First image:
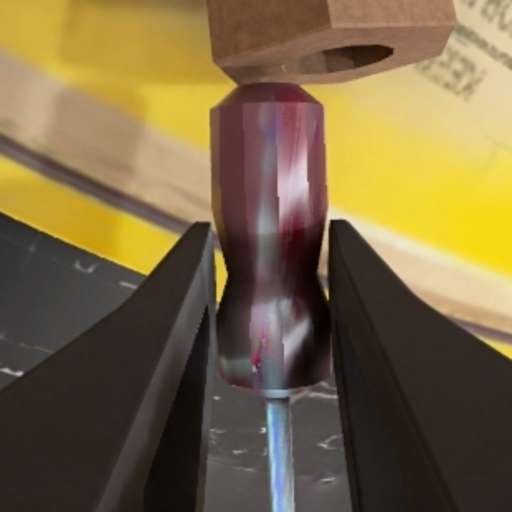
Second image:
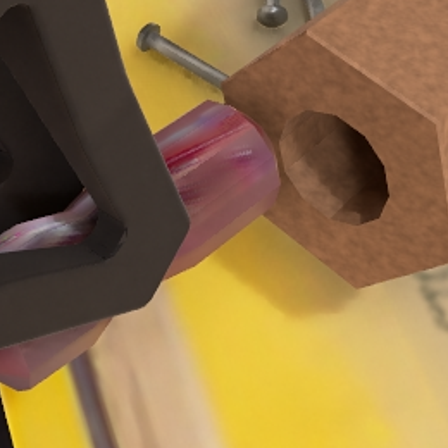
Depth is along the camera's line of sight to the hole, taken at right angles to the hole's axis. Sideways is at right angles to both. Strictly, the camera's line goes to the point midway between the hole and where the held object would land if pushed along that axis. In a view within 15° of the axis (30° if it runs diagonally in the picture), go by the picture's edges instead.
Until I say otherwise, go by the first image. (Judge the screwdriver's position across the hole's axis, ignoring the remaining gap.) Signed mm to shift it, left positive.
-13.7 mm

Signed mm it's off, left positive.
13.7 mm

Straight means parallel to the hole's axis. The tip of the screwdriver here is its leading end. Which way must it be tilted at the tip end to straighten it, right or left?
left

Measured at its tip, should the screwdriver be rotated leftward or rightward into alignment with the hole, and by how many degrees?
Leftward, 6°

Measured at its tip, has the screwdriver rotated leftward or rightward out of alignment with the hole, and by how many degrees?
Rightward, 6°

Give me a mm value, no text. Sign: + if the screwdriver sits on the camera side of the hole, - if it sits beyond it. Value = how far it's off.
3.3

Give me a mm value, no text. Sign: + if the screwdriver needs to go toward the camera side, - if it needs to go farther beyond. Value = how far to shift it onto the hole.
-3.3

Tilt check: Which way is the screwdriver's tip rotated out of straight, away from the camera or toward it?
The tip is rotated 2° toward the camera.
